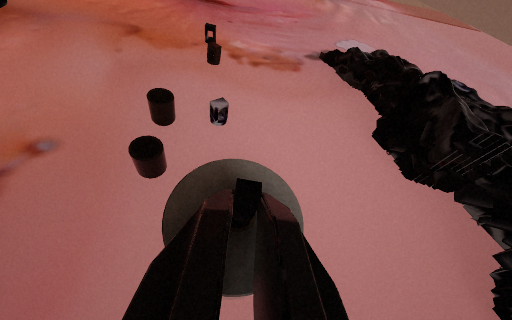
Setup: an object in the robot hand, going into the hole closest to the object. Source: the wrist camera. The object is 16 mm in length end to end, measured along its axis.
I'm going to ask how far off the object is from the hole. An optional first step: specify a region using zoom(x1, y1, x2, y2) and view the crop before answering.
zoom(200, 160, 300, 260)
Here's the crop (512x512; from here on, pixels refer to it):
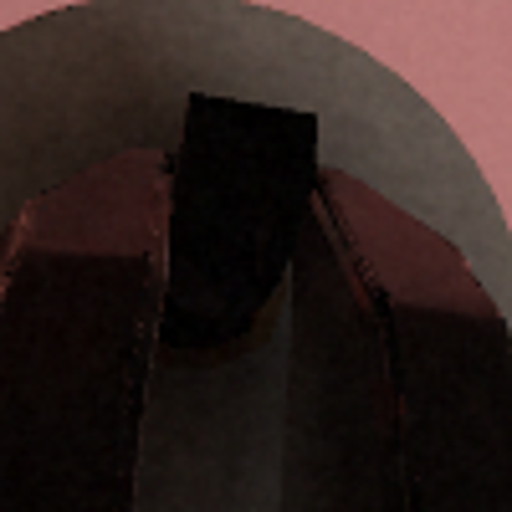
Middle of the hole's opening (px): (191, 271)
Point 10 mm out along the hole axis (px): (206, 220)
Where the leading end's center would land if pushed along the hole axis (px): (210, 276)
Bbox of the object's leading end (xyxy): [148, 205, 281, 321]
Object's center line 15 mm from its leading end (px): (248, 146)
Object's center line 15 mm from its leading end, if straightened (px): (242, 176)
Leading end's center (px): (215, 260)

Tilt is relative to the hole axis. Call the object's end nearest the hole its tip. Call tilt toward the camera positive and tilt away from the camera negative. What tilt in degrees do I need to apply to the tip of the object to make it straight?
-11°
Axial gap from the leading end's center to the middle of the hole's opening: 3 mm
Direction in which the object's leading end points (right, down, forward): [-0.21, 0.74, 0.64]
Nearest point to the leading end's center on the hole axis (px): (196, 255)
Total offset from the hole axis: 2 mm
